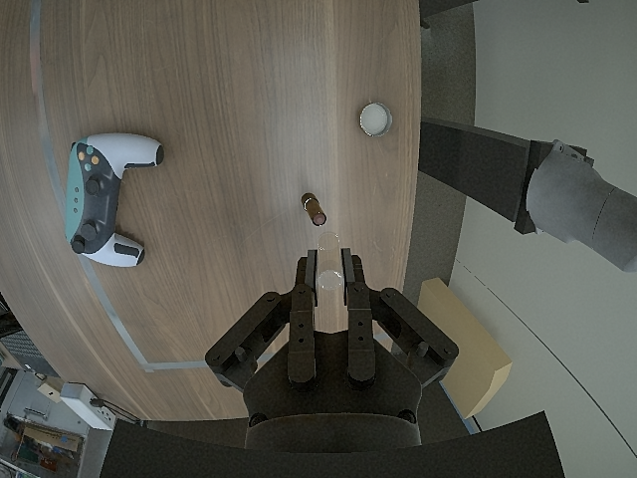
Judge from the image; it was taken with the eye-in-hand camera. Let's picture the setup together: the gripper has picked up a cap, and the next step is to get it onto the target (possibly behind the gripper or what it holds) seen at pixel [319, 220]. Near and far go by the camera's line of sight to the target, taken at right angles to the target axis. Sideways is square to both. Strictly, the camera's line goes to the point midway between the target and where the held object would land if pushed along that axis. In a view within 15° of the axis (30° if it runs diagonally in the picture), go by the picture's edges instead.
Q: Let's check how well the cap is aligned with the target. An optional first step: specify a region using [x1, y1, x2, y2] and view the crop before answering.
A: [280, 170, 380, 270]
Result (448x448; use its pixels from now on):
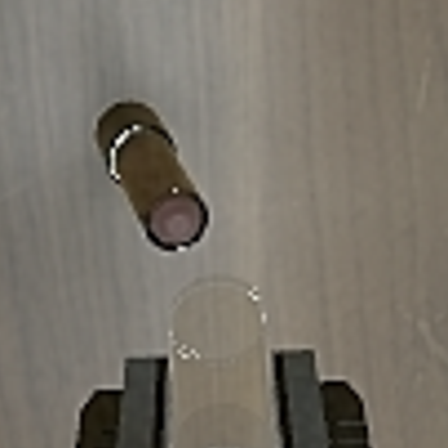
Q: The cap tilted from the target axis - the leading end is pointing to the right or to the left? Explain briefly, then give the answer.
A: Leading end at (218, 316)
30 mm back along its center line: (221, 410)
If it were straight, that would be at (262, 402)
The difference has a component of 40.0 px to the left
At about 6.08 px/mm, that's 40.0 / 6.08 = 6.6 mm
Its rear end leans asin(6.6 / 30) = 13° that way, so its leading end points to the right
Answer: Right
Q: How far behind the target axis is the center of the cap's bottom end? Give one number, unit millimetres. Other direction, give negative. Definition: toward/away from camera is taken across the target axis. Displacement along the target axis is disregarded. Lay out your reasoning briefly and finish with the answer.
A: Leading end at (218, 316), target at (179, 226)
Gap along the axis ≈ 46.7 mm
Pushed straight on, it lands at (165, 216)
Its miss has a component of 15.8 px toward the viewer
Scale that way ≈ 4.11 px/mm
Offset = 15.8 / 4.11 = 3.8 mm
Answer: -3.8
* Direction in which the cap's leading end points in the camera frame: [0.01, -0.50, 0.86]
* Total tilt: 13°
